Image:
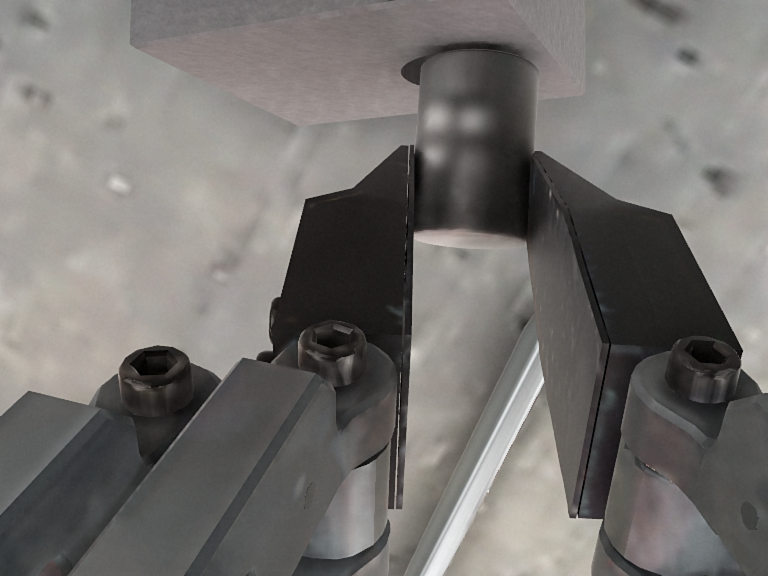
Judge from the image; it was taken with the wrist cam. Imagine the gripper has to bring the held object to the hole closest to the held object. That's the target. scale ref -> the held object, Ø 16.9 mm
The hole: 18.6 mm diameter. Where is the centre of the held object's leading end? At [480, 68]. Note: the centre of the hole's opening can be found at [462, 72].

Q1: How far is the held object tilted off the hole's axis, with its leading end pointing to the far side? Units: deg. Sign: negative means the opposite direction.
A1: +1
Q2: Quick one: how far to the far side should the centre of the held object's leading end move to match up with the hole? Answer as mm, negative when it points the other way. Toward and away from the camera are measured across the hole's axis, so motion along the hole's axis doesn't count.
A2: +5.6
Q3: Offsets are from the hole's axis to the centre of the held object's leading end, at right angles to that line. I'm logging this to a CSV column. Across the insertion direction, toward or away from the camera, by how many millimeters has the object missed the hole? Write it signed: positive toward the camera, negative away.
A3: 5.6
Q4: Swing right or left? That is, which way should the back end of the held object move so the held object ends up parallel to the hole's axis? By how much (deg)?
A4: 4° right
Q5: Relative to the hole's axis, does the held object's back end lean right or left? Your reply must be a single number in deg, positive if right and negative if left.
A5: -4
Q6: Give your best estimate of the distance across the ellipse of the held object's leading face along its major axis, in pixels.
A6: 118
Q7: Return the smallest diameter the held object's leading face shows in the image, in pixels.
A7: 39
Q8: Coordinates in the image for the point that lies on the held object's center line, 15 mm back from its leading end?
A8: [472, 170]
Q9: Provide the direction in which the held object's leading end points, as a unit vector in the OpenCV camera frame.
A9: [0.08, -0.99, 0.08]
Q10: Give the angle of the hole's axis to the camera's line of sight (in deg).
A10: 72
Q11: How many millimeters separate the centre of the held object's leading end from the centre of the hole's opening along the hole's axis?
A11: 1.2 mm
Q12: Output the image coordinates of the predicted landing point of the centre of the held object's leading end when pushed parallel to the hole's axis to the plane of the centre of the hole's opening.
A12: [480, 59]
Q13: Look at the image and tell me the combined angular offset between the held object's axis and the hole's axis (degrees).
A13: 4
